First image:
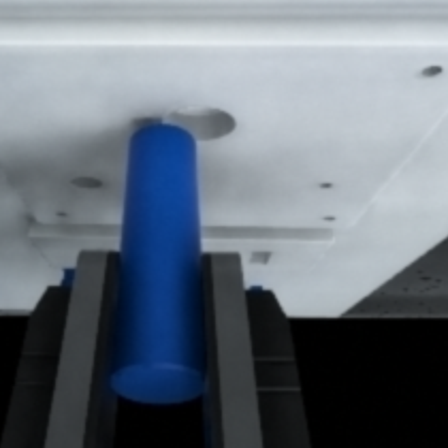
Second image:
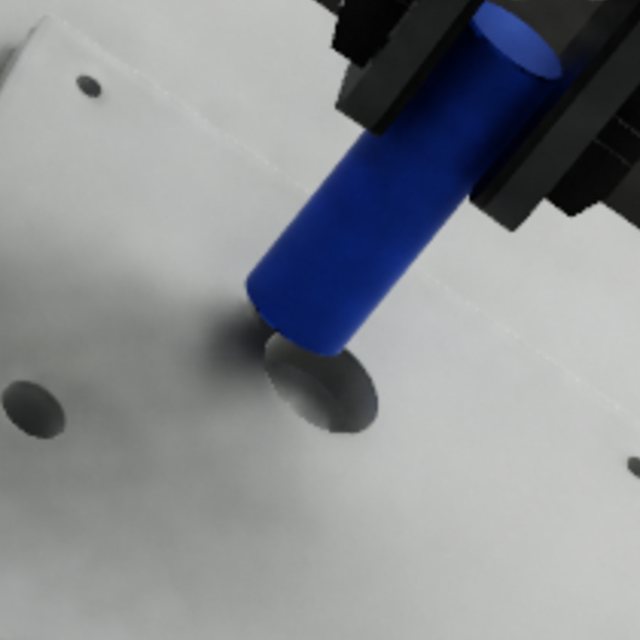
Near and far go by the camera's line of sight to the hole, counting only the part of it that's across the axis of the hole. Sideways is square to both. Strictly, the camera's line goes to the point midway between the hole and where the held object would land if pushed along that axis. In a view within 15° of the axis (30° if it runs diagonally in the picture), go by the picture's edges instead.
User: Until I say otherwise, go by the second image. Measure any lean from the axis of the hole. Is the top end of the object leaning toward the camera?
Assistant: No
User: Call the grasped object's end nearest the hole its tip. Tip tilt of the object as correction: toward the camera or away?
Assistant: As correction, the tip should be tilted 15° away from the camera.
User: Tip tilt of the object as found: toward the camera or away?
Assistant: As found, the tip is tilted 15° toward the camera.
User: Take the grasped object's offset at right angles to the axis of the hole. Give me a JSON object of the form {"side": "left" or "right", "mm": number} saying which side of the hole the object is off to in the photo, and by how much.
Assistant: {"side": "left", "mm": 8.4}
